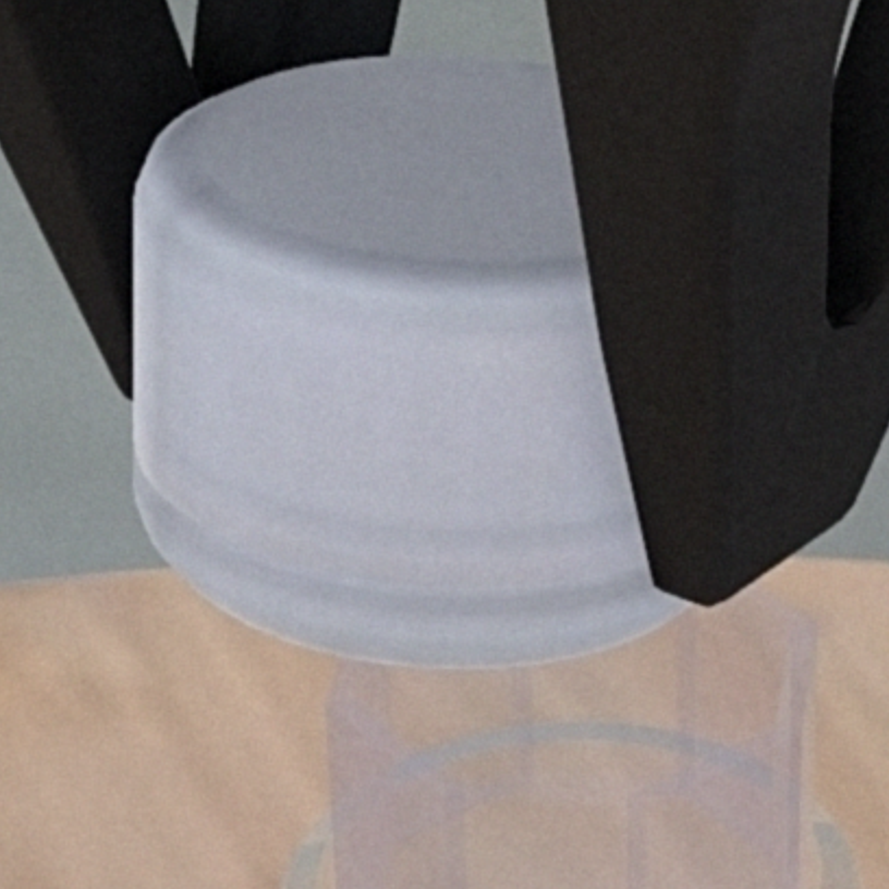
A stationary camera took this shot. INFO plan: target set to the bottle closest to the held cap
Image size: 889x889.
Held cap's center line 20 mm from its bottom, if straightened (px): (428, 200)

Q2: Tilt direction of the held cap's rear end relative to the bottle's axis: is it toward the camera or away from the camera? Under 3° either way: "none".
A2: Away

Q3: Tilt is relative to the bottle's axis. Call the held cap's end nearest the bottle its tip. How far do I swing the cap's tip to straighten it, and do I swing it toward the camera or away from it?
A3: 5°, away from the camera
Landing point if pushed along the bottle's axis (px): (446, 654)
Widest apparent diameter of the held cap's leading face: 593 px
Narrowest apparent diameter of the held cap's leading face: 272 px

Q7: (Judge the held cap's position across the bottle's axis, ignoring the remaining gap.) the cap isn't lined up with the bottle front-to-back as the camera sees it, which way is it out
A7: back, away from the camera

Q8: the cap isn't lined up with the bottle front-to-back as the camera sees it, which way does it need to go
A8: forward, toward the camera
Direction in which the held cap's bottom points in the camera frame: [-0.06, 0.89, 0.45]
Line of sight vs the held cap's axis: 63°
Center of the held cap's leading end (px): (441, 536)
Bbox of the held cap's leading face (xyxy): [145, 409, 737, 681]
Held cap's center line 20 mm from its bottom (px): (459, 185)

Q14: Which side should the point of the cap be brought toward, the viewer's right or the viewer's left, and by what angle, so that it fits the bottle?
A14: The viewer's right, 4°
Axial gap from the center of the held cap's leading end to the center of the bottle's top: 7.6 mm
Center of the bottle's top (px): (574, 662)
